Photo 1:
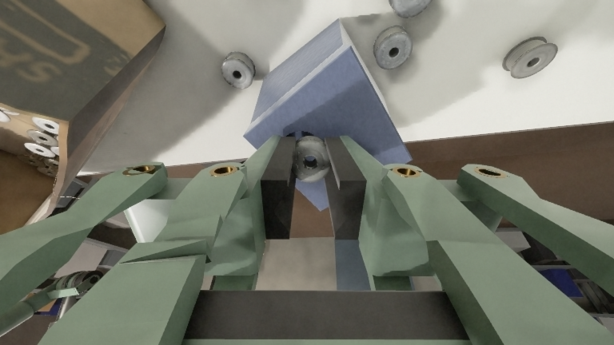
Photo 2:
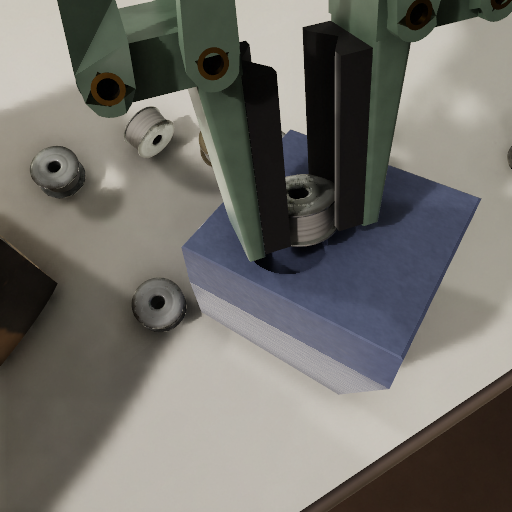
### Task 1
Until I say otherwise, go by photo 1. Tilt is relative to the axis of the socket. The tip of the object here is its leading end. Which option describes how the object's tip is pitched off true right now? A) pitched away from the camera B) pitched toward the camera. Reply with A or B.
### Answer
A
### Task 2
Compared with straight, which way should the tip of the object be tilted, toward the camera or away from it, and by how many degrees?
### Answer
Toward the camera, 14°
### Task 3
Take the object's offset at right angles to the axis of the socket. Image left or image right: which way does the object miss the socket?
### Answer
Image right
